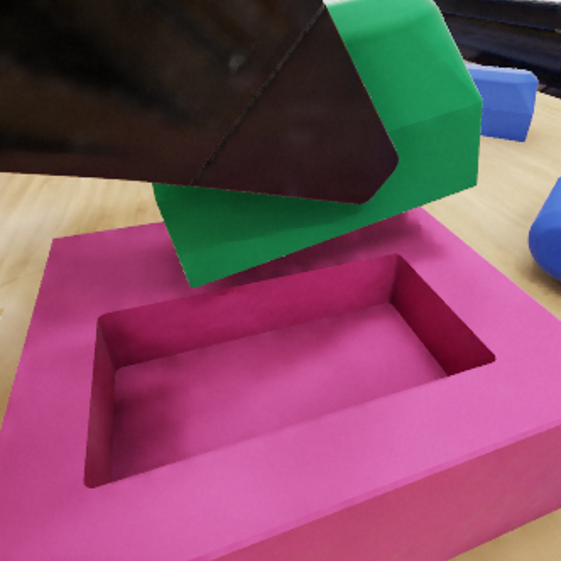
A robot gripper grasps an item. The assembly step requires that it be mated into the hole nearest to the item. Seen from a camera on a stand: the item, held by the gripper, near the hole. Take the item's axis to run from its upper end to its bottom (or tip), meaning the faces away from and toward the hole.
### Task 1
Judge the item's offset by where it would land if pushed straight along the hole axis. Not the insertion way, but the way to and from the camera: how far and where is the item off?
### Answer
30.7 mm too far from the camera
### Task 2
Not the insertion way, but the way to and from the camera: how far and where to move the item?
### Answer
30.7 mm closer to the camera
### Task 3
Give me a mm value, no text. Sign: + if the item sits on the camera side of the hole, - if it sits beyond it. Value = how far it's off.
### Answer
-30.7
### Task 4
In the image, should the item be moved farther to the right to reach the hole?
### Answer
No
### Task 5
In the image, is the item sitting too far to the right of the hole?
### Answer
Yes
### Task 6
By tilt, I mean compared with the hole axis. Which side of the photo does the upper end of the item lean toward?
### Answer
The left.
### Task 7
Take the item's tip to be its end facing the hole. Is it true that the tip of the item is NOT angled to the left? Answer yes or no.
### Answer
yes
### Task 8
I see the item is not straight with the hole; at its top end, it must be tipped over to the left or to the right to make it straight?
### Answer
It must be tipped to the right.
